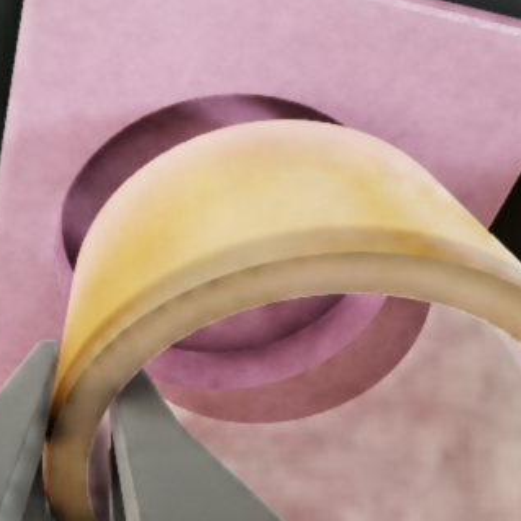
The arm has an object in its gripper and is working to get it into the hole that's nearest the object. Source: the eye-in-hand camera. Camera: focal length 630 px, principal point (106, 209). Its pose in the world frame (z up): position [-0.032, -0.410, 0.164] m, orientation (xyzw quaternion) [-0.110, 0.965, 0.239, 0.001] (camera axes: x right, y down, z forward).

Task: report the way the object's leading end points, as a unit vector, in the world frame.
[0.00, 0.02, -1.00]

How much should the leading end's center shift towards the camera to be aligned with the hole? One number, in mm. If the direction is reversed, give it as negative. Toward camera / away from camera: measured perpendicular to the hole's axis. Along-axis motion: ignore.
0

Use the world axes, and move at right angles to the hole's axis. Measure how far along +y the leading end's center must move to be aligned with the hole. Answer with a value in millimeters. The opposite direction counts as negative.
4

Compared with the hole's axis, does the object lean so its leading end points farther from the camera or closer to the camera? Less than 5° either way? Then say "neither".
neither

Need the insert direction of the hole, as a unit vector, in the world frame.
[0.00, 0.00, -1.00]

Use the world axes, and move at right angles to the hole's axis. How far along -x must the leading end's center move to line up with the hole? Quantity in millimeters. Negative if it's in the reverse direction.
-6
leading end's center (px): (265, 303)
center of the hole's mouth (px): (224, 260)
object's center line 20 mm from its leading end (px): (283, 364)
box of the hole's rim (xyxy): [54, 93, 403, 389]
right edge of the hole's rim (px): (402, 220)
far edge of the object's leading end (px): (296, 440)
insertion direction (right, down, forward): [0.06, -0.46, 0.89]
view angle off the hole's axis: 33°
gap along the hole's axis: 21 mm
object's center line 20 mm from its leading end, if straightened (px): (282, 366)
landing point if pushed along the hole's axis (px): (250, 252)
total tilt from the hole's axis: 1°
